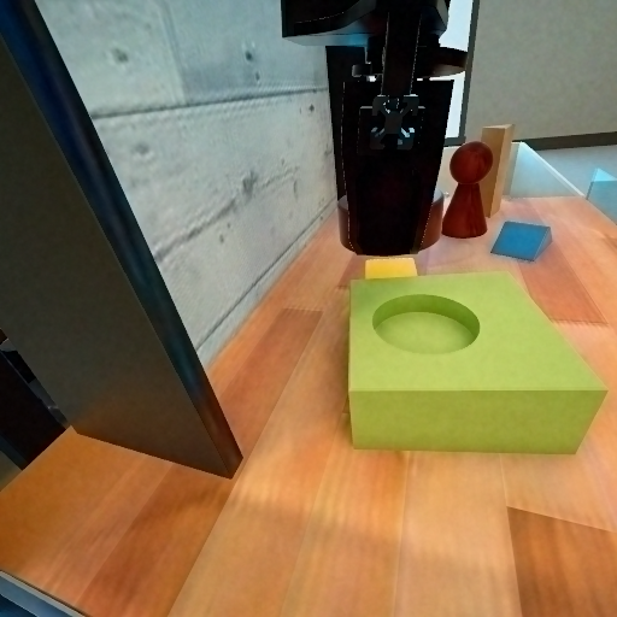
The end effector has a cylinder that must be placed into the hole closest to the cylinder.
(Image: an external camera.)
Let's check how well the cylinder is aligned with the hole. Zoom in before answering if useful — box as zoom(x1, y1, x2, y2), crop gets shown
zoom(290, 120, 570, 400)
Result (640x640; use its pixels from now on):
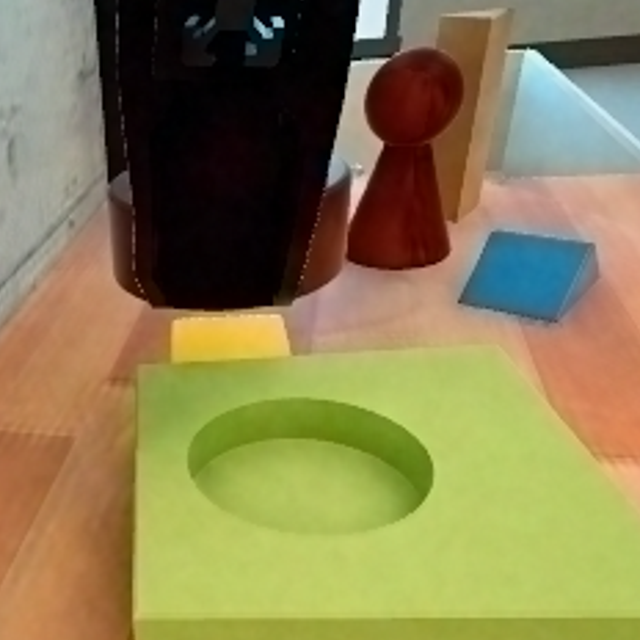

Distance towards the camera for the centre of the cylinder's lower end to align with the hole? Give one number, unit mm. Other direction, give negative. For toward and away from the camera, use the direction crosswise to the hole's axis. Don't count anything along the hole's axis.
17
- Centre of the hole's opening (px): (304, 458)
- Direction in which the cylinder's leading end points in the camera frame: [0.14, 0.83, 0.54]
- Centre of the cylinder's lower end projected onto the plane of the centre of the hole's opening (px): (224, 406)
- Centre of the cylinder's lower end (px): (225, 266)

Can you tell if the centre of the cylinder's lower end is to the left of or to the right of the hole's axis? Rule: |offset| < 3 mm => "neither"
Left

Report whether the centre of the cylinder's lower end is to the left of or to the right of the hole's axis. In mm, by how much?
Left, 15 mm
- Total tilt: 1 degree
